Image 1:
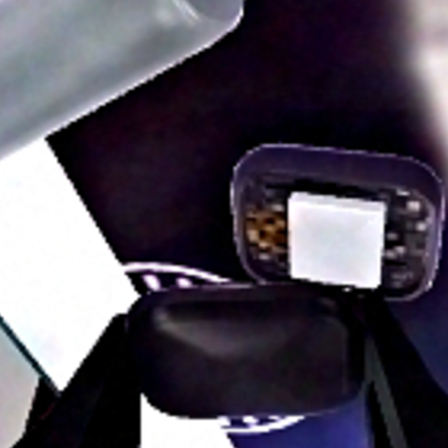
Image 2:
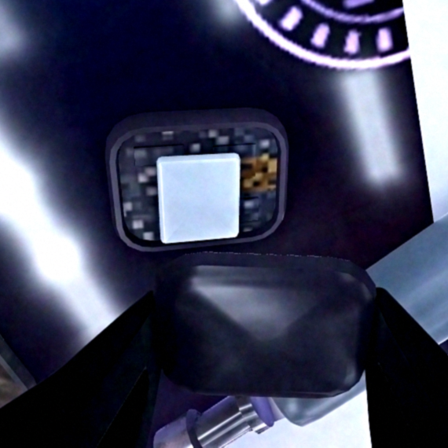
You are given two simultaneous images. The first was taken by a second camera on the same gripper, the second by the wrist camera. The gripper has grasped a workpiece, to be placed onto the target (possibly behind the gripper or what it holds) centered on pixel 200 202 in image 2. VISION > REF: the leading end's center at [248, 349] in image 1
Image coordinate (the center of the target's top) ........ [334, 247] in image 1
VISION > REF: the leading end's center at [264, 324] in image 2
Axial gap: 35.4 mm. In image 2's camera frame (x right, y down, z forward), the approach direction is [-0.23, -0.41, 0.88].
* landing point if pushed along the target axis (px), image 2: [239, 224]
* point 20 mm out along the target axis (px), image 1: [317, 319]
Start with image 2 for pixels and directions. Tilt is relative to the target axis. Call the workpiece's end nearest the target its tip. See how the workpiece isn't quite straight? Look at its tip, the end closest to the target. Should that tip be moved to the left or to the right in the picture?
Left
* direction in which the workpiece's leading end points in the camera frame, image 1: [0.01, -0.65, 0.76]
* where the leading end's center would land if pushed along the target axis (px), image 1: [288, 216]
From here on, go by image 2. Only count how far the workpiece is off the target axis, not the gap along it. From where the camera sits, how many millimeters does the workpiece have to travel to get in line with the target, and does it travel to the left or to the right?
8.4 mm, to the left
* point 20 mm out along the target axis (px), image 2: [207, 251]
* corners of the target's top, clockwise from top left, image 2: [155, 161], [241, 156], [239, 239], [160, 246]
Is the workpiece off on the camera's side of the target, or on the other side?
the other side
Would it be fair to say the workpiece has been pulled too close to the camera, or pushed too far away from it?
pushed
